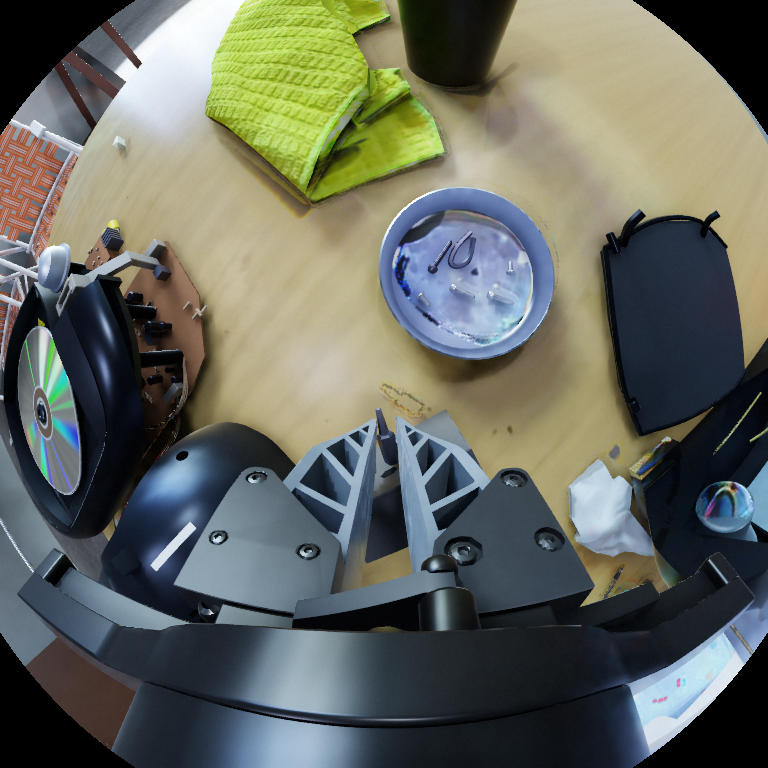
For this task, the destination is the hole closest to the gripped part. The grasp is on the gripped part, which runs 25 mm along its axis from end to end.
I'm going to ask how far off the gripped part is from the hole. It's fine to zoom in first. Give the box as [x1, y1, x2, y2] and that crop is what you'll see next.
[330, 390, 450, 510]
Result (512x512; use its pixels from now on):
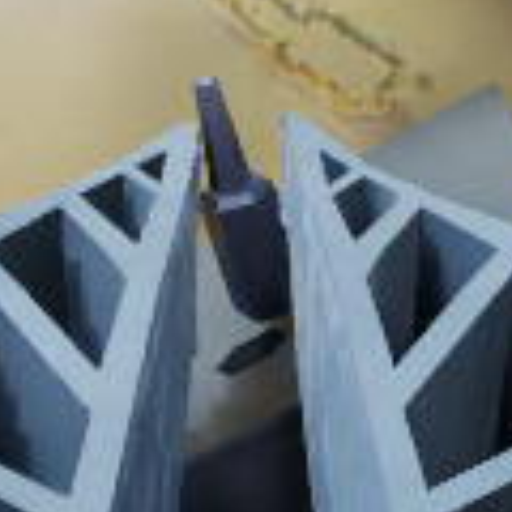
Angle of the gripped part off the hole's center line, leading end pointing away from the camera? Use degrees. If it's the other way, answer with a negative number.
+16
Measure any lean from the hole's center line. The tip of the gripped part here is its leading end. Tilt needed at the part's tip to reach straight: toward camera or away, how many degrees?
Toward, 16°
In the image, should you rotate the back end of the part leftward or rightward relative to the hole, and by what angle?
Leftward, 11°
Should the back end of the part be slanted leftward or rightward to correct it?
It should be slanted leftward.
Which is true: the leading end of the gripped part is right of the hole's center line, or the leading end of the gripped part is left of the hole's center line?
Right
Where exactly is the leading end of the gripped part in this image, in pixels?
(272, 305)
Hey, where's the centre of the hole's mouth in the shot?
(251, 351)
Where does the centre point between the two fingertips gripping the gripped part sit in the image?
(242, 200)
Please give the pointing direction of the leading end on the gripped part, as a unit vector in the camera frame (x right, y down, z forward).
[0.28, 0.91, 0.31]
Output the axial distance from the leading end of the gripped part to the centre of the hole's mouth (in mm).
2.4 mm
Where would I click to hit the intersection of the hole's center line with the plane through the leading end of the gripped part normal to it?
(239, 331)
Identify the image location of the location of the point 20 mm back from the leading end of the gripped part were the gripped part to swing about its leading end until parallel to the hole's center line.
(164, 128)
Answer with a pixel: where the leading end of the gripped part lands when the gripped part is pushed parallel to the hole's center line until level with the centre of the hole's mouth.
(285, 326)
